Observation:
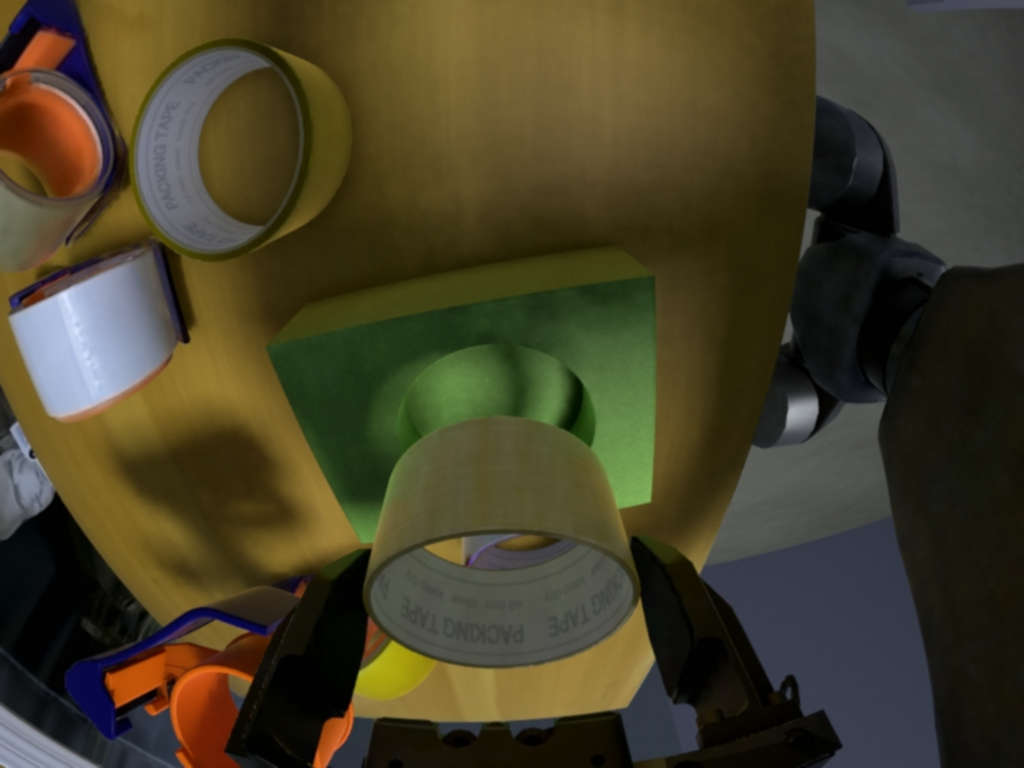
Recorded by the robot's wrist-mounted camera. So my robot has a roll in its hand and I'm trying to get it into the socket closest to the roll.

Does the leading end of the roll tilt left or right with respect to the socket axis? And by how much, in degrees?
Right, 1 deg
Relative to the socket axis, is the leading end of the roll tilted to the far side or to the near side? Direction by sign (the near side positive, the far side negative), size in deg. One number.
0
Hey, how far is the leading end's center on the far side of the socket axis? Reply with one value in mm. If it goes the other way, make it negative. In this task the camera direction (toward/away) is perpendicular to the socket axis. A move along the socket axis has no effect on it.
7.1
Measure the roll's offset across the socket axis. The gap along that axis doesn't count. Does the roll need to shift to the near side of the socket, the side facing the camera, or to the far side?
near
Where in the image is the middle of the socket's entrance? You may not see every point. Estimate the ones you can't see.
x=496, y=435
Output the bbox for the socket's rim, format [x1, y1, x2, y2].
[397, 344, 595, 505]
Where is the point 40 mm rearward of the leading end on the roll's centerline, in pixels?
x=501, y=602
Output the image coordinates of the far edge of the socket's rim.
x=500, y=505
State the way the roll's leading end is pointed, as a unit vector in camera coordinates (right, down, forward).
[-0.04, -0.50, 0.87]
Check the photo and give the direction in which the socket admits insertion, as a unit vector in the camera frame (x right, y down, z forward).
[-0.06, -0.50, 0.86]
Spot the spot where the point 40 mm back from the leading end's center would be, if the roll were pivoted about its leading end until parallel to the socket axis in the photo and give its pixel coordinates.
x=504, y=602
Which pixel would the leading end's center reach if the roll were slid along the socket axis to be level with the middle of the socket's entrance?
x=496, y=449
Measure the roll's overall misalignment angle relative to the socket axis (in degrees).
1 deg
